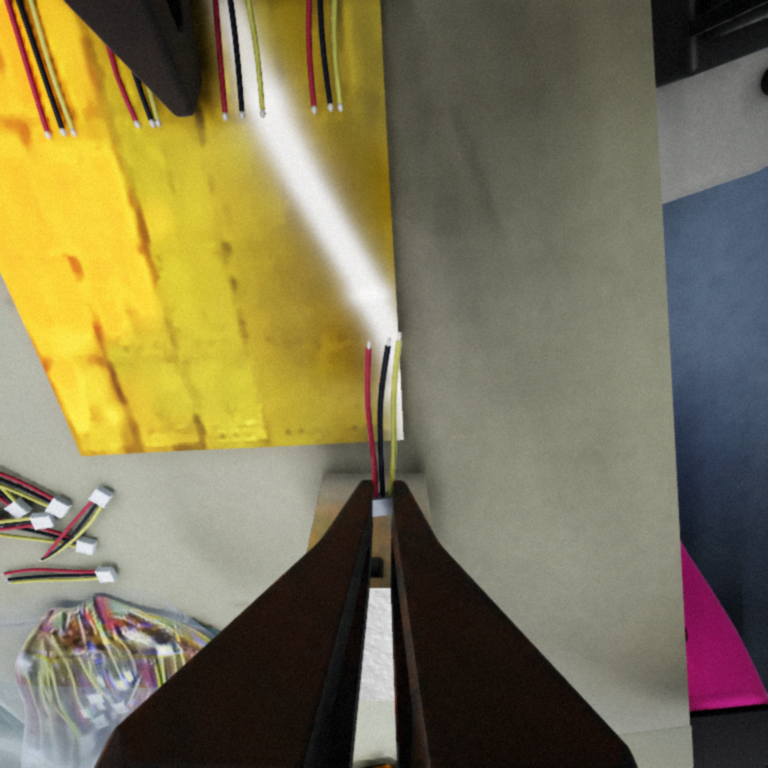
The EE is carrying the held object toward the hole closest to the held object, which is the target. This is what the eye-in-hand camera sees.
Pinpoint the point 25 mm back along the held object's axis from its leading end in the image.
[383, 438]
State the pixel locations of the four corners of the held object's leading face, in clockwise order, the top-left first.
[370, 510], [392, 507], [394, 515], [371, 518]
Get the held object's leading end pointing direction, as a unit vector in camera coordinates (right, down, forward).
[-0.01, 0.87, 0.50]
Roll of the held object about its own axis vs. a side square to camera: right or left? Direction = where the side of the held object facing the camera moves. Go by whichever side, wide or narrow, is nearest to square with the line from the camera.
Right
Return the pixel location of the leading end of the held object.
[382, 512]
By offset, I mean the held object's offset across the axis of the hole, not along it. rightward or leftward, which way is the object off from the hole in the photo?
rightward
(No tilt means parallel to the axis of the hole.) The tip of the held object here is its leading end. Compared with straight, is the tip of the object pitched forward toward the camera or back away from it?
The tip is pitched back away from the camera.
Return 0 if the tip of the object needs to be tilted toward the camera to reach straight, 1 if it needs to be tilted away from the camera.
0
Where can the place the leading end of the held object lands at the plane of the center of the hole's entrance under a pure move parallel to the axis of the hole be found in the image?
[382, 566]
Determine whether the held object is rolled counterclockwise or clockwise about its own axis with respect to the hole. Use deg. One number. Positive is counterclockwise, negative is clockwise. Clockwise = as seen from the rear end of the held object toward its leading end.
+9.8
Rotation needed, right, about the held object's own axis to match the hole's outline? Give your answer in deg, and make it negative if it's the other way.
-9.8
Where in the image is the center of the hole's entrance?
[362, 567]
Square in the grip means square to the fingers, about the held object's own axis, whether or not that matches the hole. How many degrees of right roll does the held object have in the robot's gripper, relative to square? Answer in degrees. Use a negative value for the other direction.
+11.1
